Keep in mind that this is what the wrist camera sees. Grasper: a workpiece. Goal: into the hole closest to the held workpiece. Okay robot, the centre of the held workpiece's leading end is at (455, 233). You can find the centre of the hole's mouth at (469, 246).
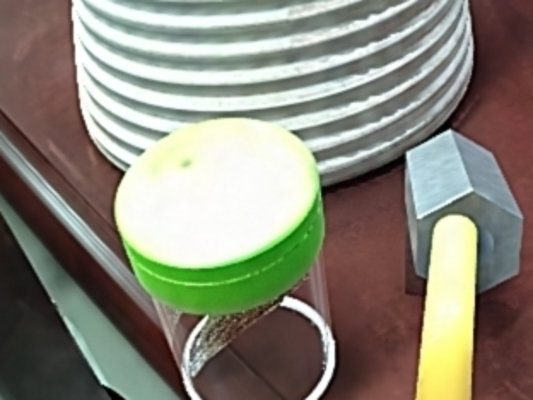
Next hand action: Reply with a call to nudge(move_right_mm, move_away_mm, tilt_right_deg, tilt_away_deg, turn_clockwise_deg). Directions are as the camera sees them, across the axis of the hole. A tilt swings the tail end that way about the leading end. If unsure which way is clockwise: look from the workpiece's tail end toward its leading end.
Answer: nudge(2.1, 5.2, 11, -9, 0)
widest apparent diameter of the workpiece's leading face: 43 px
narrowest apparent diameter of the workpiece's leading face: 36 px
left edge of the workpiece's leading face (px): (434, 237)
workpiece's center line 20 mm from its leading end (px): (451, 288)
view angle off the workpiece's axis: 33°
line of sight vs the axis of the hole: 24°
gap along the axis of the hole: 0.3 cm
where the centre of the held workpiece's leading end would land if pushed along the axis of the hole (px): (454, 228)
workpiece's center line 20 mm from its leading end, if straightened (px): (465, 271)
